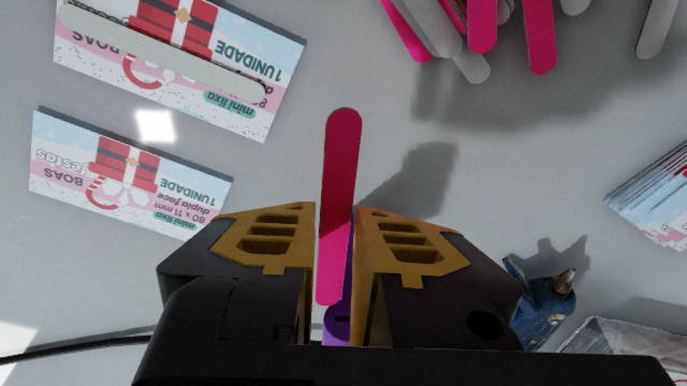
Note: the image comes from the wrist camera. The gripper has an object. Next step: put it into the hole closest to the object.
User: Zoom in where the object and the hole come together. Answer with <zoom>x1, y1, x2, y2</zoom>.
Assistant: <zoom>260, 240, 380, 360</zoom>
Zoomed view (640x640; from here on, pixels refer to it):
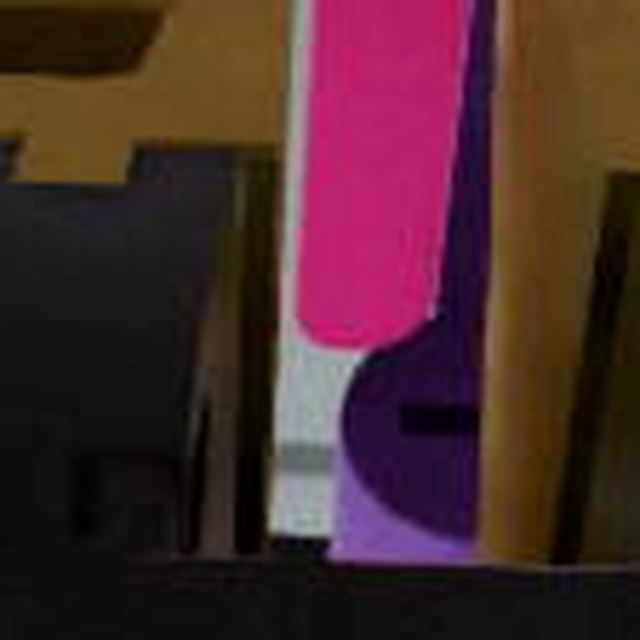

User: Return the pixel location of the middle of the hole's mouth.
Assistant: (478, 421)

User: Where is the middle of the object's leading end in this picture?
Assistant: (360, 345)

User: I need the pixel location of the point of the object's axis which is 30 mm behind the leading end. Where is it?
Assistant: (388, 36)

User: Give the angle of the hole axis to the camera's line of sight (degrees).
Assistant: 36°

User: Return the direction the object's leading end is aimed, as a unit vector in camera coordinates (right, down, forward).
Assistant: [-0.08, 0.80, 0.59]

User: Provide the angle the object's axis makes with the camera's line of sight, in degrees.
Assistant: 39°

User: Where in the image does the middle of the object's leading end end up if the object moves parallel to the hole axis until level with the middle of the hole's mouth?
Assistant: (352, 451)

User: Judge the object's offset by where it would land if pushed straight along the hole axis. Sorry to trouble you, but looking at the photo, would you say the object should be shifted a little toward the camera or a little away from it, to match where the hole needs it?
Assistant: away

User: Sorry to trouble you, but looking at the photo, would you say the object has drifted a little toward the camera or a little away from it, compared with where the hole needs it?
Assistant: toward

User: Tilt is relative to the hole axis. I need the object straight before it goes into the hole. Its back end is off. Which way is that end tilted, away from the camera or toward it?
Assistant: Away from the camera.

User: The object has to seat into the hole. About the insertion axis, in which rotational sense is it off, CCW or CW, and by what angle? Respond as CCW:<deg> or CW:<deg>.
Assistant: CCW:12

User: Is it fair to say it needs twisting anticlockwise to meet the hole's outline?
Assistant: No
